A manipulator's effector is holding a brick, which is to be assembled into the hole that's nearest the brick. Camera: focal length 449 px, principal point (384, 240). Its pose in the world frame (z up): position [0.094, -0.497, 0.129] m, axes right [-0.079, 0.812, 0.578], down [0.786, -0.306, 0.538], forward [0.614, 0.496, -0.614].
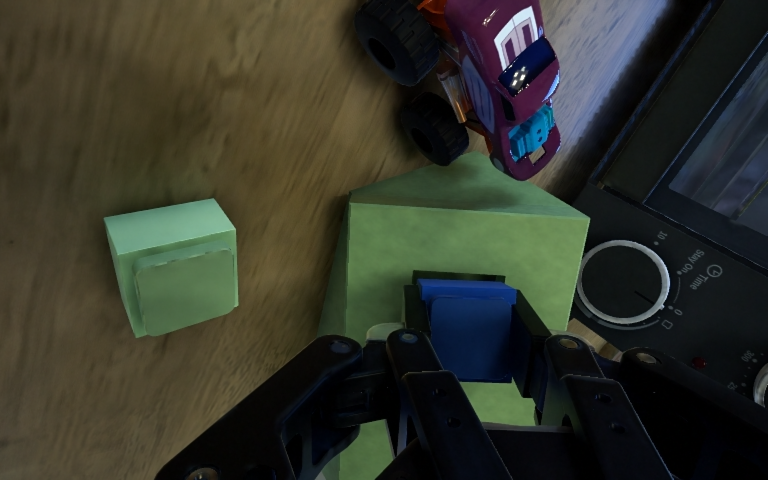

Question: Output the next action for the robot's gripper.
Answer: Tilt the brick's back end 6° left and 15° to the far side, pivoting on its leading end. Then push it straight in.
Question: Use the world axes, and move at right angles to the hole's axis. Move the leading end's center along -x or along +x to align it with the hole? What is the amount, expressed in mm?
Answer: 0.1 mm +x
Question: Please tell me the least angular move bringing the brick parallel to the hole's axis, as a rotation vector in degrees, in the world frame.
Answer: [0, 13, 9]
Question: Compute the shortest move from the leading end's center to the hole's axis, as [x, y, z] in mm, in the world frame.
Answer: [0.1, -0.2, -0.1]
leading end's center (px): (457, 322)
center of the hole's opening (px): (454, 314)
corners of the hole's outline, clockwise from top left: (412, 269), (505, 275), (492, 357), (405, 351)
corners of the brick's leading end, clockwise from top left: (416, 278), (501, 281), (496, 365), (413, 362)
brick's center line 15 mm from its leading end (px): (464, 331)
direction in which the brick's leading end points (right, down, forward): [-0.01, -0.04, 1.00]
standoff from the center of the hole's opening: 6.3 mm
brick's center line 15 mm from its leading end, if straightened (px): (463, 343)
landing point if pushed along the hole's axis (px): (454, 314)
